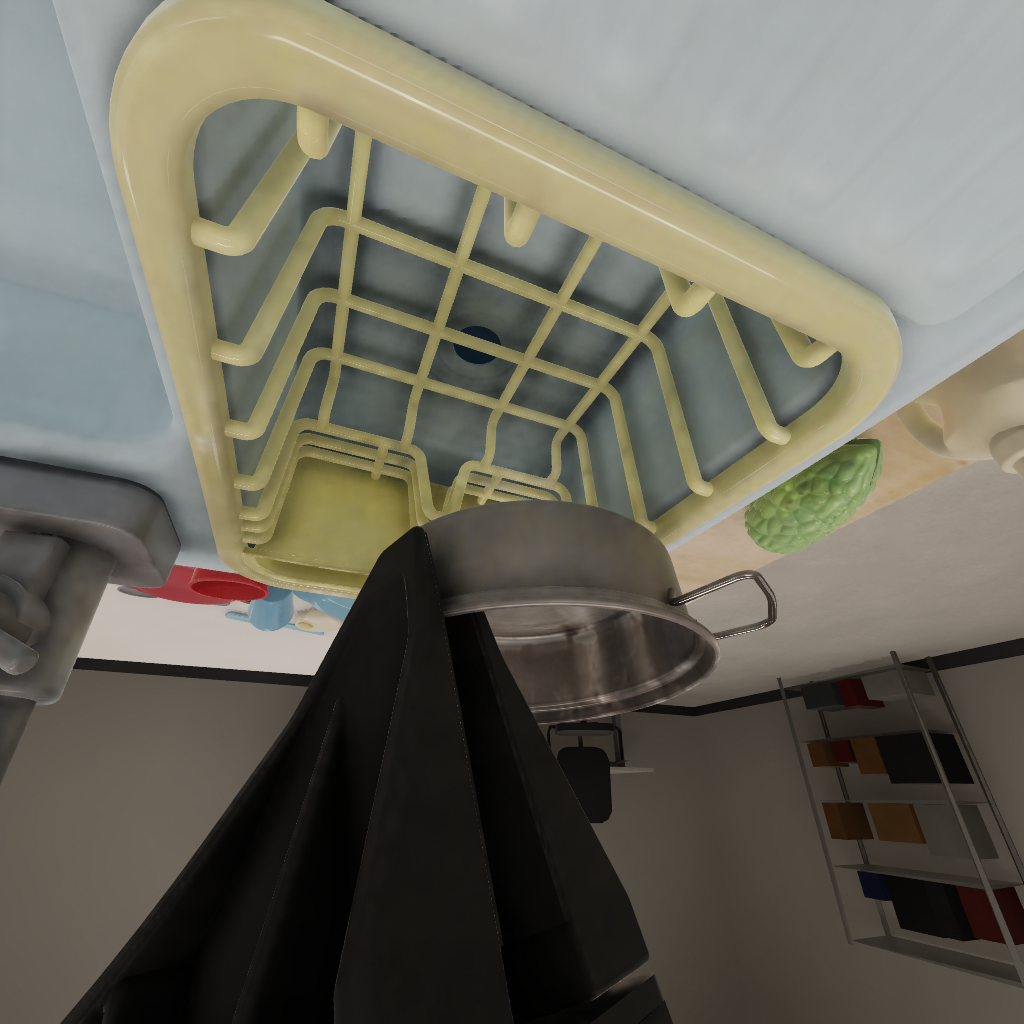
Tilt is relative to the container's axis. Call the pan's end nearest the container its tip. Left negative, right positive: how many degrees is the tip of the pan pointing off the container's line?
-2°
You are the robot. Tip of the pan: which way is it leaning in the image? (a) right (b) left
b
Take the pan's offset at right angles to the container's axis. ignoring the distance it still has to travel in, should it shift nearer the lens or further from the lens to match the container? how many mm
nearer the lens, 16.8 mm
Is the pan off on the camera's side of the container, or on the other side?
the other side
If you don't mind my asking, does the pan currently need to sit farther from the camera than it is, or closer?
closer
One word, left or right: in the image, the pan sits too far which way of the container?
right
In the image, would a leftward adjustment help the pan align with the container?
Yes
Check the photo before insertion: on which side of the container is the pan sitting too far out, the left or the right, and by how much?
The right, 19.3 mm
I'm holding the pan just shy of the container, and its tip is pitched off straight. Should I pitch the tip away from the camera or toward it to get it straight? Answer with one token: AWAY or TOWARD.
TOWARD
